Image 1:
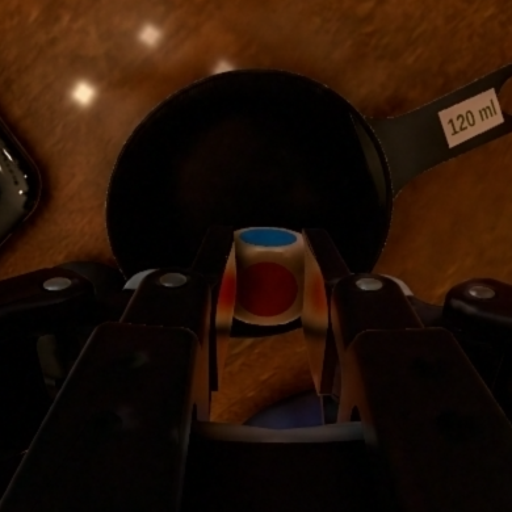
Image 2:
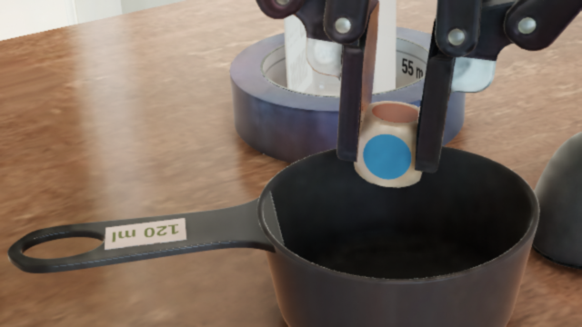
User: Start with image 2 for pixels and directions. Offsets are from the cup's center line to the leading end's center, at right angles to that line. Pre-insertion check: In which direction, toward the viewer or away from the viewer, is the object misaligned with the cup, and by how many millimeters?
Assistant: Away from the viewer, 13.8 mm
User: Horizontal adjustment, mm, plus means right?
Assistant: 2.6 mm
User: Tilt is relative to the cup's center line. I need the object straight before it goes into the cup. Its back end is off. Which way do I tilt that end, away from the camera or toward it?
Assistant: Toward the camera.
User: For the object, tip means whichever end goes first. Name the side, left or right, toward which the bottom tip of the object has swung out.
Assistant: left
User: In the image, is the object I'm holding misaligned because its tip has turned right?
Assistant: No
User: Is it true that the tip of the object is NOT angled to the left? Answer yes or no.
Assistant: no
